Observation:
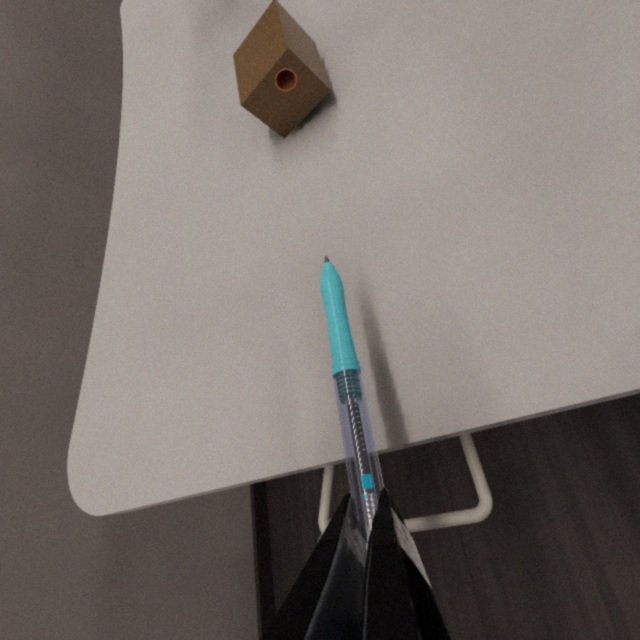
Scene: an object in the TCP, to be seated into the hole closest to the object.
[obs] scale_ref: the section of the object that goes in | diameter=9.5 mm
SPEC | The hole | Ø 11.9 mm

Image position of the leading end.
[325, 255]
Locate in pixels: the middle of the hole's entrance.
[285, 80]
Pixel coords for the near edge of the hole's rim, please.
[283, 70]
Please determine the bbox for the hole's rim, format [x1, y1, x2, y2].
[276, 69, 295, 89]
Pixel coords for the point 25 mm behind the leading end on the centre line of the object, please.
[334, 304]
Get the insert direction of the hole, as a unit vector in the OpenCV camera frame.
[-0.19, -0.88, 0.44]
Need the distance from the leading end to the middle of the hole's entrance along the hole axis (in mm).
141.2
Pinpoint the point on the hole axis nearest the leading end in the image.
[332, 266]
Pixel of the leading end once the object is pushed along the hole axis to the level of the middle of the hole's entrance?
[279, 65]
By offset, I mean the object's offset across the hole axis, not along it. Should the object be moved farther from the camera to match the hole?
Yes
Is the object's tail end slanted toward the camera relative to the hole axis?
Yes
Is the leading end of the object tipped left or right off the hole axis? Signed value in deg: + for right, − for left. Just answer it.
3
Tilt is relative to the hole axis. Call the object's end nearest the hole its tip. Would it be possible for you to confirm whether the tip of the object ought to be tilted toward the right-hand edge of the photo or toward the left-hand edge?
It ought to be tilted toward the left-hand edge.
